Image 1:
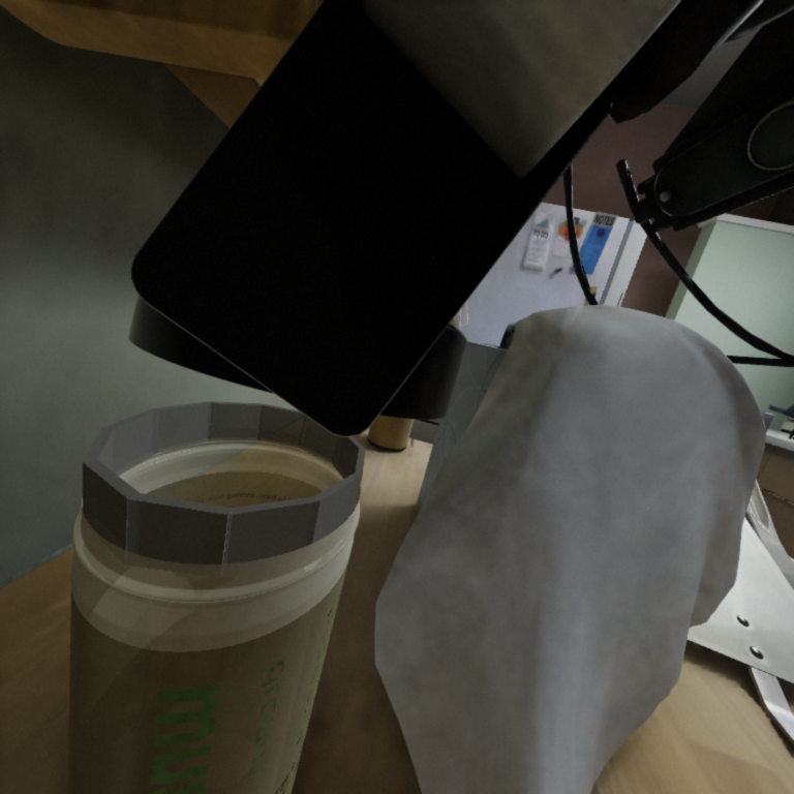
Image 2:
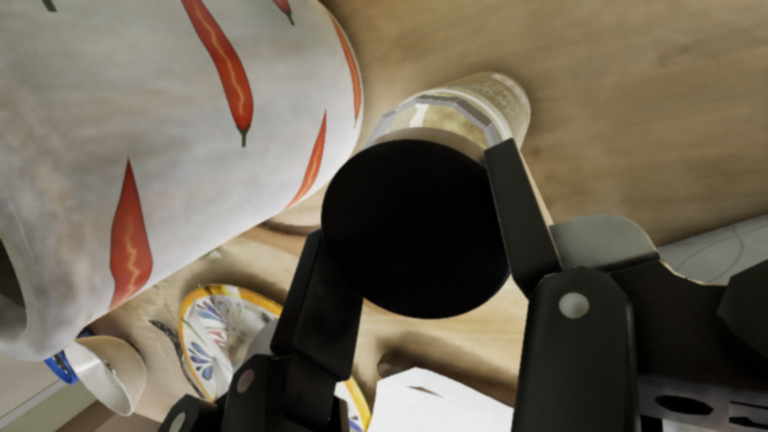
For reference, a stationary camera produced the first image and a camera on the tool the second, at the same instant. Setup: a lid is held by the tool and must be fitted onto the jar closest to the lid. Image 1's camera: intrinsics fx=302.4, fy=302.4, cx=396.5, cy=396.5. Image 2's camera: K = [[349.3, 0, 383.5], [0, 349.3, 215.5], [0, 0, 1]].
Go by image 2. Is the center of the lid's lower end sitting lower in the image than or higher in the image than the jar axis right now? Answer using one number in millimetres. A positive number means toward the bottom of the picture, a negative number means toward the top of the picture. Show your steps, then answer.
Leading end at [421, 217], jar at [426, 172]
Gap along the axis ≈ 14.8 mm
Pushed straight on, it lands at [437, 199]
Its miss has a component of 24.7 px toward the bottom of the picture
Scale that way ≈ 3.03 px/mm
Offset = 24.7 / 3.03 = 8.2 mm
Final answer: 8.2

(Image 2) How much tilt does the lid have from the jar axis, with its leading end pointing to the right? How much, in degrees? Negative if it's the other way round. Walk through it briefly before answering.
Leading end at [421, 217]
10 mm back along its center line: [413, 234]
If it were straight, that would be at [408, 233]
The difference has a component of 4.6 px to the right
At about 3.75 px/mm, that's 4.6 / 3.75 = 1.2 mm
Its tail end leans asin(1.2 / 10) = 7° that way, so its leading end points to the left
Final answer: -7
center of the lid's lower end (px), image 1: [311, 374]
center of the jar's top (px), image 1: [251, 439]
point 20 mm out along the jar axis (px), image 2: [402, 195]
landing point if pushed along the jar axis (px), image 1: [299, 449]

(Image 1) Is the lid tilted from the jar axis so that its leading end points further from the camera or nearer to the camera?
nearer

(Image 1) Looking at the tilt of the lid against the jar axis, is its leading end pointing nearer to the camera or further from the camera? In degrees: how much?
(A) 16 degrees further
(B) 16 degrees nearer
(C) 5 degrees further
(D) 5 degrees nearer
D

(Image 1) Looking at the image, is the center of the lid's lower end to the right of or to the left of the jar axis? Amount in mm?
right, 8.6 mm

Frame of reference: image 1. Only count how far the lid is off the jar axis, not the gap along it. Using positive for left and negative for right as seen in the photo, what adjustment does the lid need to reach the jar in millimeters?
+8.6 mm
